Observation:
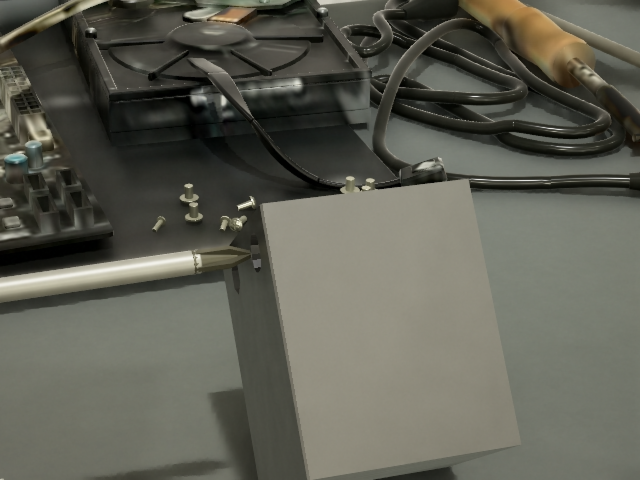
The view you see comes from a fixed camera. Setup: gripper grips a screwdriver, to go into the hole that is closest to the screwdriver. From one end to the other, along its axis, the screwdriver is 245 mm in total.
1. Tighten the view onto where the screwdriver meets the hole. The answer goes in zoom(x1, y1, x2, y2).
zoom(140, 160, 300, 320)
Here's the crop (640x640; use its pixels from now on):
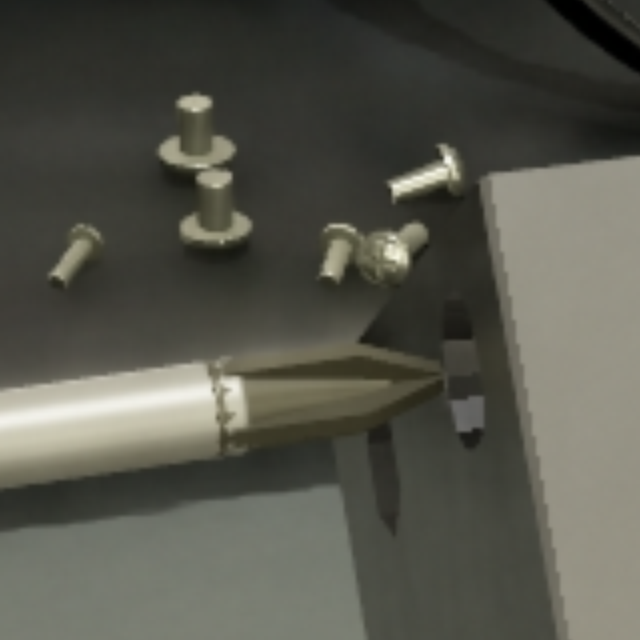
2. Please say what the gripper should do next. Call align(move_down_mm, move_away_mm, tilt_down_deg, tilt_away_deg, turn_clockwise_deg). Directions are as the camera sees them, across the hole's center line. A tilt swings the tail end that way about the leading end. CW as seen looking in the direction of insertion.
align(-0.1, 0.2, -1, -1, 0)
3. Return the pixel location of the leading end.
(441, 377)
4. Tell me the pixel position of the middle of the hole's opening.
(462, 371)
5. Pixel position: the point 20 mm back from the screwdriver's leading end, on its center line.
(105, 425)
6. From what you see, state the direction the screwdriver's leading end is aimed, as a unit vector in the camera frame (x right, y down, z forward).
[0.96, -0.14, 0.24]
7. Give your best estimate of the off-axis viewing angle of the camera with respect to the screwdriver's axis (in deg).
79°
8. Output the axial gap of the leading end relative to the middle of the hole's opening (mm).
1 mm
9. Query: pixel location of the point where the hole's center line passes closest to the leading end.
(440, 374)
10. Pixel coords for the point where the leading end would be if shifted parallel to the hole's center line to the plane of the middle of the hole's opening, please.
(463, 374)
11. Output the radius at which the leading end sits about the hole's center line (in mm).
0 mm
